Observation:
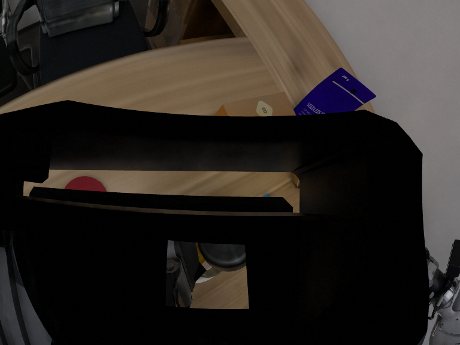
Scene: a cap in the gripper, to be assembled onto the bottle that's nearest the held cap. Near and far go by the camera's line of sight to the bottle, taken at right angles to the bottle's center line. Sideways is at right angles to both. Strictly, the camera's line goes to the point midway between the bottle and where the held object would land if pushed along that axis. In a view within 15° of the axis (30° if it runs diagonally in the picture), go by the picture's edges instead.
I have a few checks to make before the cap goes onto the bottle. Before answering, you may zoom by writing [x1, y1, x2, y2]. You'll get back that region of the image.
[130, 190, 250, 310]
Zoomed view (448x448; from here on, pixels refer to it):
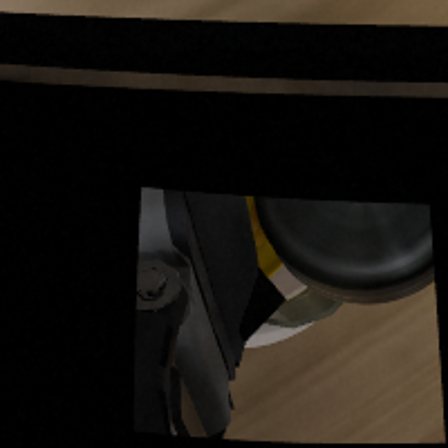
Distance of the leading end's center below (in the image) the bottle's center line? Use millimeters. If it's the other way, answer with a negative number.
-14.6
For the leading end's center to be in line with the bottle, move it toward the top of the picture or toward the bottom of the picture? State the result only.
Down
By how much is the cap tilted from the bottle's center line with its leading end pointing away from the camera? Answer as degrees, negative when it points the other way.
32
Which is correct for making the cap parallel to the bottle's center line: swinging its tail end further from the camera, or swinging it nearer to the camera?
Further
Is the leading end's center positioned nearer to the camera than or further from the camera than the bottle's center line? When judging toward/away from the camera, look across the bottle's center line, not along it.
Further
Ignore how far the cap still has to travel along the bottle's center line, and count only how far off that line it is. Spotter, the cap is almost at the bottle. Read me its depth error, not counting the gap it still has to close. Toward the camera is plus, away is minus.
-5.7 mm
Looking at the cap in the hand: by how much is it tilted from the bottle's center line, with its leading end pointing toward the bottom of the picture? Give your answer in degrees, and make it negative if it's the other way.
12
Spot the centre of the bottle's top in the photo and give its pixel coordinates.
(291,249)
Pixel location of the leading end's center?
(368,205)
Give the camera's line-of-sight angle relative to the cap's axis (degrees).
17°
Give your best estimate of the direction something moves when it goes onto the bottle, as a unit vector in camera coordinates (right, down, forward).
[-0.38, 0.20, 0.90]
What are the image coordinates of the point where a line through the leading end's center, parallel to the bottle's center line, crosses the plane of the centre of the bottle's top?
(339,197)
